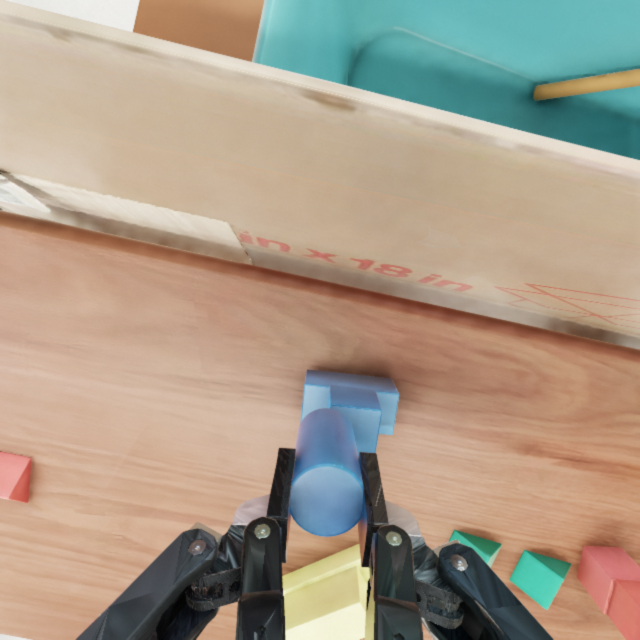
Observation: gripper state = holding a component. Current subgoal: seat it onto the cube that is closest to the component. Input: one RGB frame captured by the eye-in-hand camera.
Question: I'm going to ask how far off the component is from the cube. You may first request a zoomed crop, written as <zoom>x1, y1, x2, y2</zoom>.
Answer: <zoom>240, 340, 430, 530</zoom>
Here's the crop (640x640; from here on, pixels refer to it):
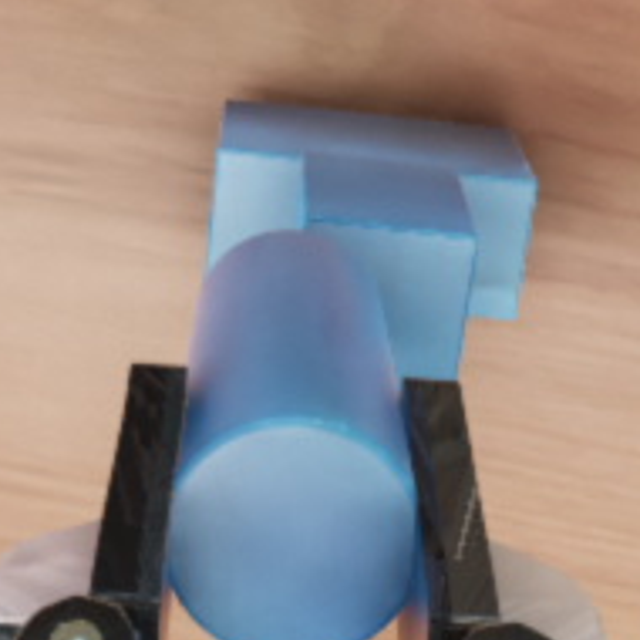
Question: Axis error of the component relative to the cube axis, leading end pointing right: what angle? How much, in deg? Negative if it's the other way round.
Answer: -1
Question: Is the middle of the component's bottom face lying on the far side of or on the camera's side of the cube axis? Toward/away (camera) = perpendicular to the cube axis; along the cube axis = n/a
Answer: camera's side
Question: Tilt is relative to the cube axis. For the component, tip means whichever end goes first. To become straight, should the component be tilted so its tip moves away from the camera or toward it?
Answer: It should be tilted so its tip moves toward the camera.
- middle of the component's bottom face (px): x=288, y=317
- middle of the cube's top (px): x=380, y=310
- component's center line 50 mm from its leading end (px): x=292, y=490
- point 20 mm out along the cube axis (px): x=390, y=377
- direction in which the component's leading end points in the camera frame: [0.01, -0.11, 0.99]
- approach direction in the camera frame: [0.01, -0.20, 0.98]
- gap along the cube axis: 5.4 mm
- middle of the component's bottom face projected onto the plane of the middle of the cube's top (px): x=288, y=300
